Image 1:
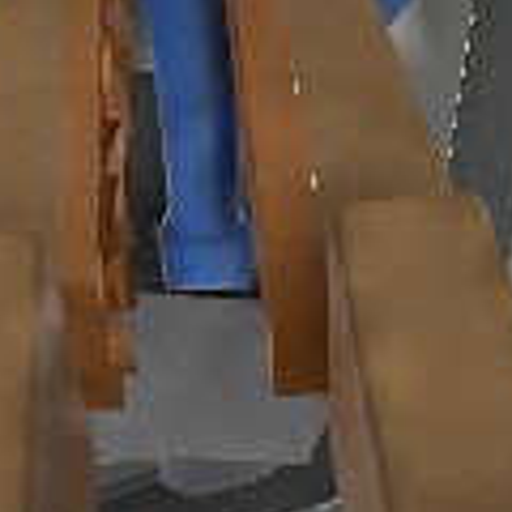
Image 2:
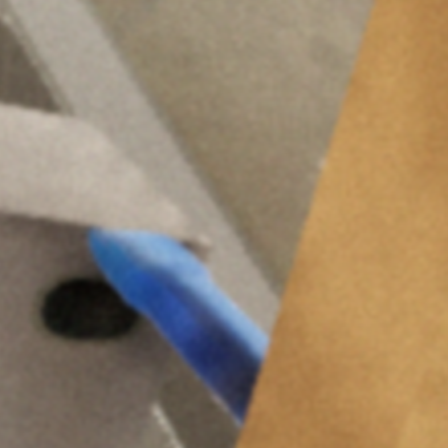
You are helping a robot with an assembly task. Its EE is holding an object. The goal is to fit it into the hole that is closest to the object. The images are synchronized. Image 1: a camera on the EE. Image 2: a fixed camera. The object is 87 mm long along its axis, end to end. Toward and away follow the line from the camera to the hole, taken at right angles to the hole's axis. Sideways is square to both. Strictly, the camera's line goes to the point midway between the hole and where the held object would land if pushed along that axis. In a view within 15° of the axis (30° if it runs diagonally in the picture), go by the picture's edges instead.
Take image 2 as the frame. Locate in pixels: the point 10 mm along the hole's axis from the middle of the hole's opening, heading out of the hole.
[136, 364]
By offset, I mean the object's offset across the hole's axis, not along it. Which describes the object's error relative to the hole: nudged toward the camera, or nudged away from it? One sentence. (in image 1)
It's nudged toward the camera.
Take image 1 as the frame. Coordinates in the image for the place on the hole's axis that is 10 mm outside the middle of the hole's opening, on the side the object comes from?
[212, 165]
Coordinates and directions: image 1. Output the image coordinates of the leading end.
[211, 287]
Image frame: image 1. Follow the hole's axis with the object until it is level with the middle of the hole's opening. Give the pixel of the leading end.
[208, 300]
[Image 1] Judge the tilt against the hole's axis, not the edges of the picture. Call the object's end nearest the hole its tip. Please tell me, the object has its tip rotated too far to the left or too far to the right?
Too far to the right.
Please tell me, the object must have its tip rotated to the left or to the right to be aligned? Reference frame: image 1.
To the left.
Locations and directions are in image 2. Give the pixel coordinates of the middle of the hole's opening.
[91, 310]
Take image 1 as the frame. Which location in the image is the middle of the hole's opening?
[199, 231]
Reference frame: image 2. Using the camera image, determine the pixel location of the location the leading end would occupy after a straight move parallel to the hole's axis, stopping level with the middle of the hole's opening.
[110, 225]
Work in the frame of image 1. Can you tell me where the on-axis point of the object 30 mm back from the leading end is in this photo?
[182, 29]
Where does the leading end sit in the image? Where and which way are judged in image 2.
[120, 235]
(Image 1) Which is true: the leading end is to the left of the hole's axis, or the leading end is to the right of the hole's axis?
Right
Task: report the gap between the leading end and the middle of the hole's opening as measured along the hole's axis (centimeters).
0.21 cm
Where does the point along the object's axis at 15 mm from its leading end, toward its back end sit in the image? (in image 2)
[220, 336]
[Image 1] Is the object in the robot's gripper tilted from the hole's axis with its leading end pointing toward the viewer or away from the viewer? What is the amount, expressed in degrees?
Toward, 3.2°
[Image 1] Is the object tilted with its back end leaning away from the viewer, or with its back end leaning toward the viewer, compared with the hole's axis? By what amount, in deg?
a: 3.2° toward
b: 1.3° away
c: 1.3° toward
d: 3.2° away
d
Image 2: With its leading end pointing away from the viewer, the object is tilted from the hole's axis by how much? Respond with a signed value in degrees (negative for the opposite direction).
-13.0
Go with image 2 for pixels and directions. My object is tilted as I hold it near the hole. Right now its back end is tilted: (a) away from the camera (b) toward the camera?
a
